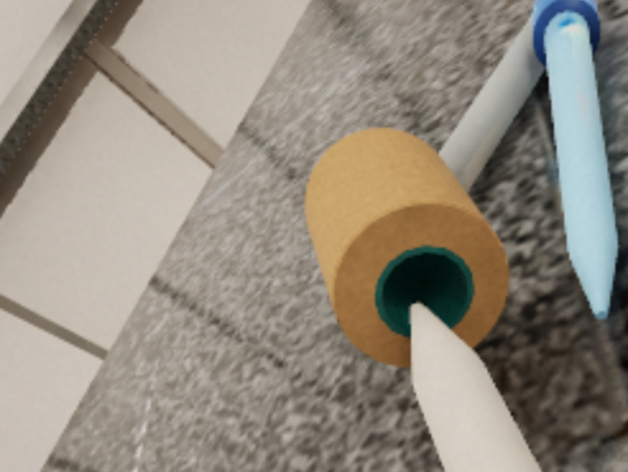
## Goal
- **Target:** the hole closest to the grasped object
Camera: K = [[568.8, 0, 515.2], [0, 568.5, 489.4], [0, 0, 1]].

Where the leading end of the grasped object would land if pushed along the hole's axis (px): (413, 301)
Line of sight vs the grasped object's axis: 35 degrees
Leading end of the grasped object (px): (417, 309)
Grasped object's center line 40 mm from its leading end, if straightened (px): (481, 445)
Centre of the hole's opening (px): (425, 295)
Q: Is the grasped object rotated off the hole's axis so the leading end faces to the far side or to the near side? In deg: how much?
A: Near side, 1 degree
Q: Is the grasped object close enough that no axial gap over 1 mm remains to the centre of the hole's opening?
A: No
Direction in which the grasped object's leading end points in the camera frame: [-0.35, -0.74, 0.57]
